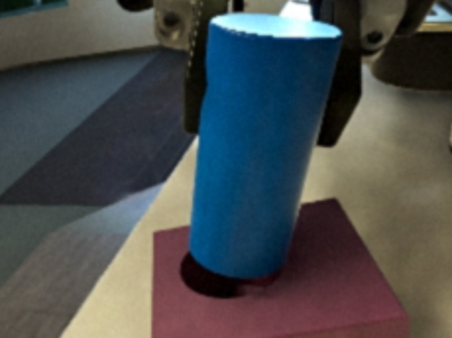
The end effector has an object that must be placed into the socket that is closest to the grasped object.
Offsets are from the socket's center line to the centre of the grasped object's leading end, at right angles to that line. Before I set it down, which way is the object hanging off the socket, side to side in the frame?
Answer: Right

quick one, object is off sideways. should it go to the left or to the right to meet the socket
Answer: to the left

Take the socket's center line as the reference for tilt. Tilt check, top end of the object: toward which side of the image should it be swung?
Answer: Left

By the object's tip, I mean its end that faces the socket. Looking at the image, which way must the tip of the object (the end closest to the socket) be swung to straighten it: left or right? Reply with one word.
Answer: right

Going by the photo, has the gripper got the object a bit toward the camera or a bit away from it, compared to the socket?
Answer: A bit toward the camera, 2.1 mm.

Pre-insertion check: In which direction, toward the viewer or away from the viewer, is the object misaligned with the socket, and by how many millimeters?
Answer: Toward the viewer, 2.1 mm
